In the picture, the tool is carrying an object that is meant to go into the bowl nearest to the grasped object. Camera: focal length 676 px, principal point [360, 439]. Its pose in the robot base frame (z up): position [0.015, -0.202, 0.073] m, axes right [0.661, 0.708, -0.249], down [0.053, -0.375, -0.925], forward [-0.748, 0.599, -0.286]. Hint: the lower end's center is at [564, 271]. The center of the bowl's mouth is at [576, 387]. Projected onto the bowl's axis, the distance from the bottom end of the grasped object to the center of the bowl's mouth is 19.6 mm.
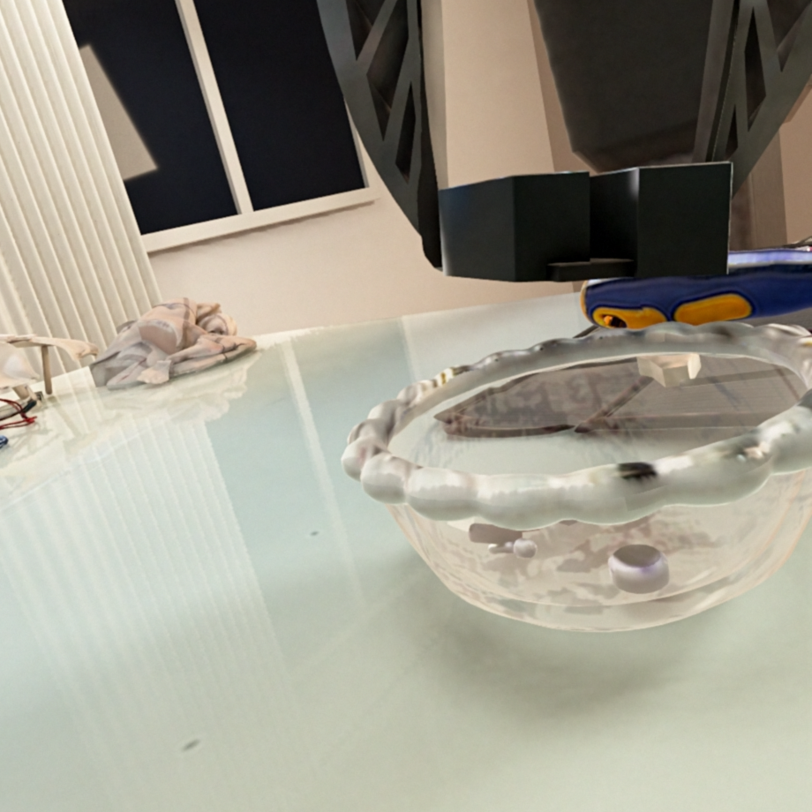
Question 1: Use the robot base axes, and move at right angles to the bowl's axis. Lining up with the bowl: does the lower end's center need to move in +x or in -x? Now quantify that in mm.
+x, 6 mm
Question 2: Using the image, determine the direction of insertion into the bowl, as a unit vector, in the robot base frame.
[0.00, 0.00, -1.00]
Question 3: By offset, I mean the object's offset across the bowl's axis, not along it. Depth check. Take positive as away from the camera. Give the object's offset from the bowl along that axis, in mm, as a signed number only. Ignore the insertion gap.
+13
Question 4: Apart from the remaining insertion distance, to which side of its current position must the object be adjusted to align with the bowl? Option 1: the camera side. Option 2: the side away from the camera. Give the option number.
1
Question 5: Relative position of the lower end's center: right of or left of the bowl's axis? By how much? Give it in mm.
right, 1 mm
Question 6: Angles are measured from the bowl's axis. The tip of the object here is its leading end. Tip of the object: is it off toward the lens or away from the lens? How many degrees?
Toward the lens, 3°
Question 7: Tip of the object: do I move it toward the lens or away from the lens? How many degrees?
Away from the lens, 3°
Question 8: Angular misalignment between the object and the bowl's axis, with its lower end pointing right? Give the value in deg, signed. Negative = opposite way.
-11
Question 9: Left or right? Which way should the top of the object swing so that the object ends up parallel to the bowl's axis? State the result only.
left
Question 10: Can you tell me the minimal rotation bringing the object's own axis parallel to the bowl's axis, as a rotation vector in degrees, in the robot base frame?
[9, -8, 0]
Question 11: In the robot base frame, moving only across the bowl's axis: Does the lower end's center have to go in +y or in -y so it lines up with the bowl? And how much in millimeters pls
-y, 12 mm
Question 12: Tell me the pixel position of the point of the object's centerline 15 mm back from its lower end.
[567, 189]
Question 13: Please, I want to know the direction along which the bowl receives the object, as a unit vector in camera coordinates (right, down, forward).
[0.25, 0.93, 0.29]
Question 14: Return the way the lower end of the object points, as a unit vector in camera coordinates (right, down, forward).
[0.05, 0.96, 0.29]
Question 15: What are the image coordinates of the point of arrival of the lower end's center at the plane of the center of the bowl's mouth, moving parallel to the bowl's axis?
[579, 368]
